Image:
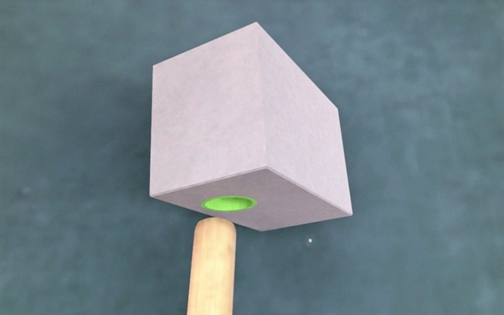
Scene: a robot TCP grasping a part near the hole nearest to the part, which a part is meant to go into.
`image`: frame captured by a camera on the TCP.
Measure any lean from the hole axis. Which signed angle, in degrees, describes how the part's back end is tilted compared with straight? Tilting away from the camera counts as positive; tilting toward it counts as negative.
-9°
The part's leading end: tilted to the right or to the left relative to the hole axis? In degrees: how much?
Right, 6°
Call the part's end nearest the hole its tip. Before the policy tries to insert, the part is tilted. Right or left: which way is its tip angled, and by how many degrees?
Right, 6 degrees
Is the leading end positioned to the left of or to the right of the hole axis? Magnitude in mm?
Left, 5 mm
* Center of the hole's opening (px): (229, 204)
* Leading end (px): (216, 221)
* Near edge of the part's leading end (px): (216, 214)
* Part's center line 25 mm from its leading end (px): (211, 288)
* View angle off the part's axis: 68°
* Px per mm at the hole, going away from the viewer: 0.7
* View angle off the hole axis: 75°
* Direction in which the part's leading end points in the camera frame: [0.03, -0.86, 0.50]
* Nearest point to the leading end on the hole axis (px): (229, 221)
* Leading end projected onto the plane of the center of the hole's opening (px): (215, 204)
